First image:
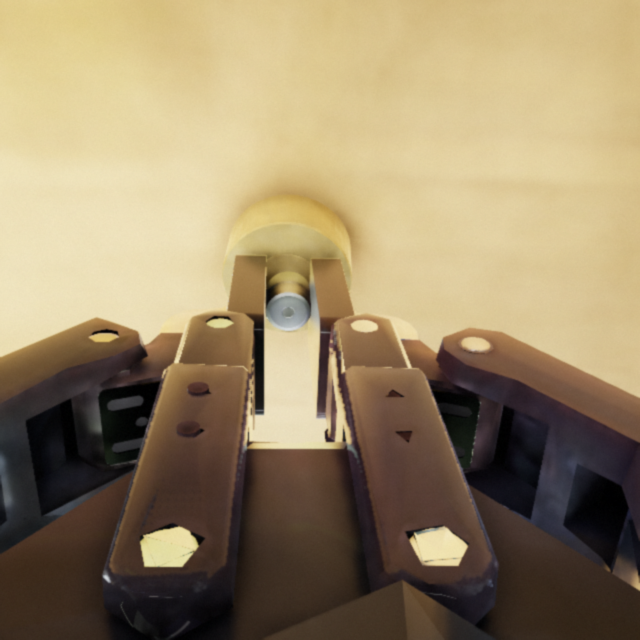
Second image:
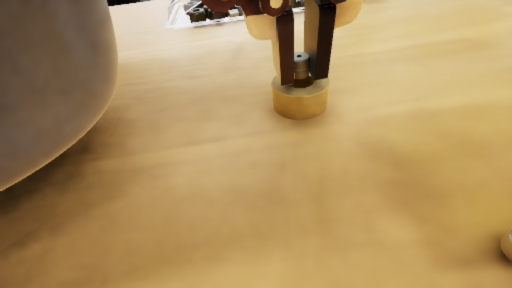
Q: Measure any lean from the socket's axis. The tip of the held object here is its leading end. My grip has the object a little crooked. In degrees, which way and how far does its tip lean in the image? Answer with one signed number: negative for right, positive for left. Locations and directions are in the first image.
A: 2°
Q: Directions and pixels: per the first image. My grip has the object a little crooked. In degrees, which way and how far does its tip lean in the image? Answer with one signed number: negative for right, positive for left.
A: 2°
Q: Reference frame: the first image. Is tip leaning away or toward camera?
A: away
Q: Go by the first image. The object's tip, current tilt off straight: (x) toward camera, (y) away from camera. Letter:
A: y
